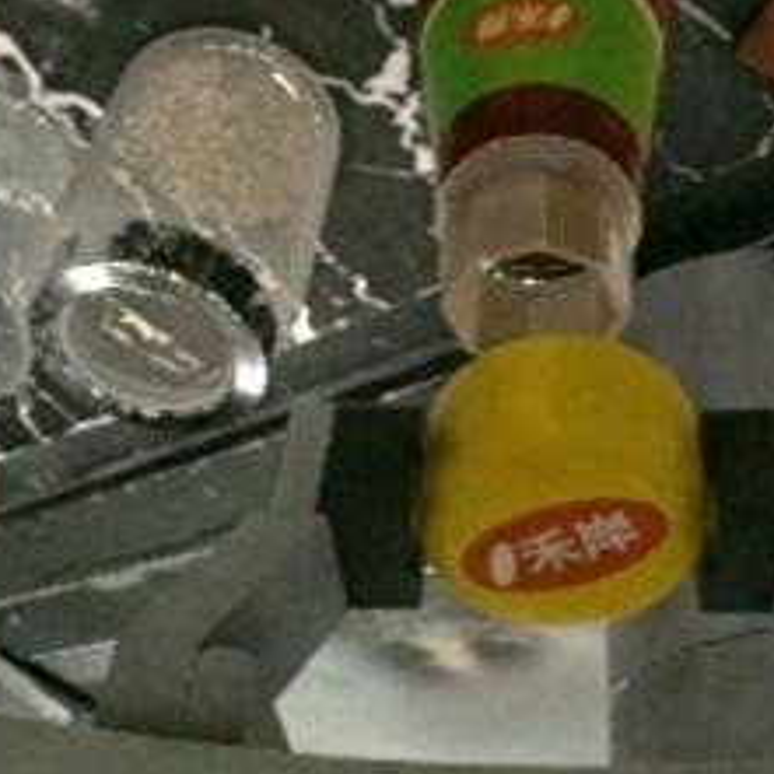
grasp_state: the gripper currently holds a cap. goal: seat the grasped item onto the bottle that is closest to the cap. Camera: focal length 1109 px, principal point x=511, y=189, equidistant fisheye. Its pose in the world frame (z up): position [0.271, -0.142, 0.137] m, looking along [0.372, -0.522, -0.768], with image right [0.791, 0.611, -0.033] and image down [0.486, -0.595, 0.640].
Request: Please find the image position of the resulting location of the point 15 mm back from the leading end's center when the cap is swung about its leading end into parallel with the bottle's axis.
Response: x=561, y=547

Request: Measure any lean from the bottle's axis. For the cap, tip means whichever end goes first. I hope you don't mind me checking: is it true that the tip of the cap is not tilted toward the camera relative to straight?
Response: Yes

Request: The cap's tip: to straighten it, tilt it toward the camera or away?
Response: Toward, by 9.5°.

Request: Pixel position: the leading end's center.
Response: x=561, y=438

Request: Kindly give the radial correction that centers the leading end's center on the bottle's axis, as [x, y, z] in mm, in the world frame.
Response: [0.4, -6.3, 0.0]

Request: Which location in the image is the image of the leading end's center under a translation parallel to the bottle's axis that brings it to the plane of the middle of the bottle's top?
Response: x=562, y=284

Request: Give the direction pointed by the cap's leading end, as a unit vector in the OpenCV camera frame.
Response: [0.03, -0.50, 0.86]

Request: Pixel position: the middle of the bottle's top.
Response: x=534, y=311

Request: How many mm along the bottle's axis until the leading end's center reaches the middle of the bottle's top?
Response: 25.4 mm

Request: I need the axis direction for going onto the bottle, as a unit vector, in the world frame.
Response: [0.00, 0.00, -1.00]

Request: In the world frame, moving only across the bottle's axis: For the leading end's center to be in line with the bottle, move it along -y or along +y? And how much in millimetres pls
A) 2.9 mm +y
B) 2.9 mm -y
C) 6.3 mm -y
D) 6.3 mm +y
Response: C

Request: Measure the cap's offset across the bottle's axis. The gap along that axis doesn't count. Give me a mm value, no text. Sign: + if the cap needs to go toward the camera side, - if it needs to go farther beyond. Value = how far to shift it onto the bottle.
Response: -5.1

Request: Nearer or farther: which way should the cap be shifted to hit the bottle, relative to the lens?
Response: Farther

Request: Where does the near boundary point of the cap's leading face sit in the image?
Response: x=564, y=332

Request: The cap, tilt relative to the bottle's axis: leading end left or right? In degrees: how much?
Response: left, 0.2°
